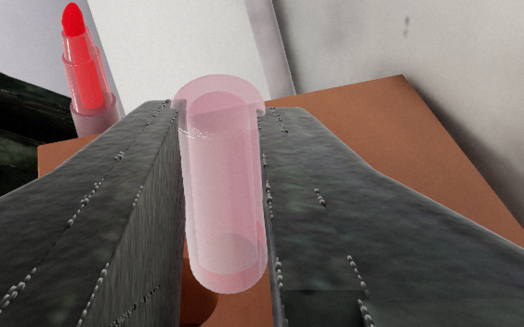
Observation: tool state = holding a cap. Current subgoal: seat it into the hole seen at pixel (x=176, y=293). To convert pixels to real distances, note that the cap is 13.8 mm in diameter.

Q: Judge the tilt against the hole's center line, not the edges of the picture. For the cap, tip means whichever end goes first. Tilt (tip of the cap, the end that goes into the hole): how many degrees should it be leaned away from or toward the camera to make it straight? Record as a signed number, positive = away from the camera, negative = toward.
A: -4°
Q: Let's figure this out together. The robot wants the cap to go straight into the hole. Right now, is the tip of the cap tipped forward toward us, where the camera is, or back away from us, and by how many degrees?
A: Back away from us, 4 degrees.
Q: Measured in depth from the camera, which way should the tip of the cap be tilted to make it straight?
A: Toward the camera
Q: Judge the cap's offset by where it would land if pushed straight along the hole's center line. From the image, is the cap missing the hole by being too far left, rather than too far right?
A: No
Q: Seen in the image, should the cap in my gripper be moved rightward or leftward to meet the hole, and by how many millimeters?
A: Leftward, 10.0 mm
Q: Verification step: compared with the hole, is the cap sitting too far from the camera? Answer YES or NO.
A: YES
